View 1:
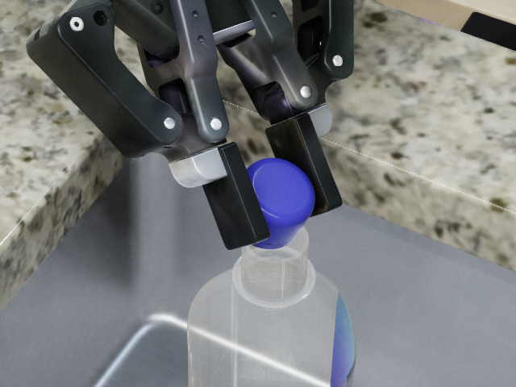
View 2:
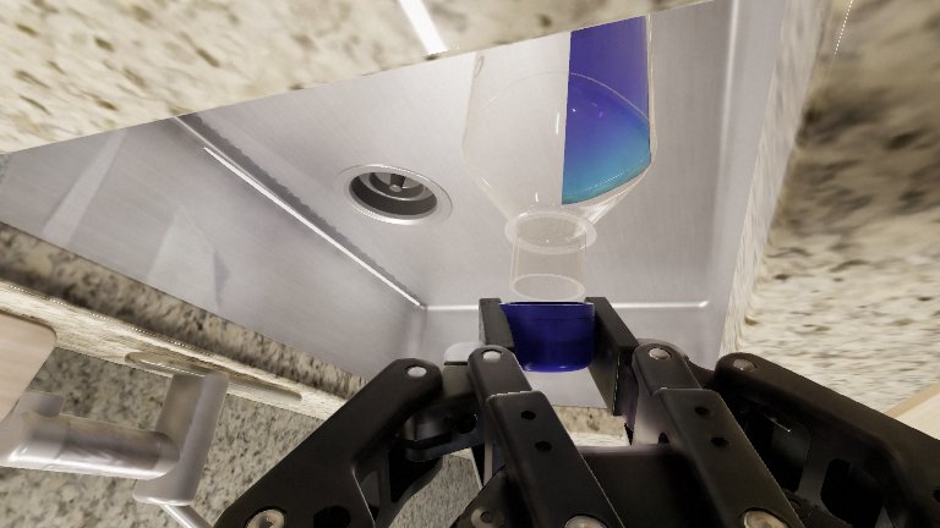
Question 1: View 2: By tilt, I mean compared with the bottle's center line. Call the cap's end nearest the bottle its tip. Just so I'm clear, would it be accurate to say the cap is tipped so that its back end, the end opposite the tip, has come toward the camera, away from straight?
No
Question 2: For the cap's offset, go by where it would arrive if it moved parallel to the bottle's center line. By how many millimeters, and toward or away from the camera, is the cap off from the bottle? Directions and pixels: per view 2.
7 mm toward the camera.
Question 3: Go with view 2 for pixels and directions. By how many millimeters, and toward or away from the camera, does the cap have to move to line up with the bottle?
7 mm away from the camera.
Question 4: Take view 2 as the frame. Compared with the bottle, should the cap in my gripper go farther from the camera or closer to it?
It should go farther from the camera.
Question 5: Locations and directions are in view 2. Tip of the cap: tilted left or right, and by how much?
Left by 4°
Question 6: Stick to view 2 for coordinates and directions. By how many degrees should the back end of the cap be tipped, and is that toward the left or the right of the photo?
4°, toward the left.
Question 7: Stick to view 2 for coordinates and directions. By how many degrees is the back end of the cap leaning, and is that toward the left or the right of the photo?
4°, toward the right.
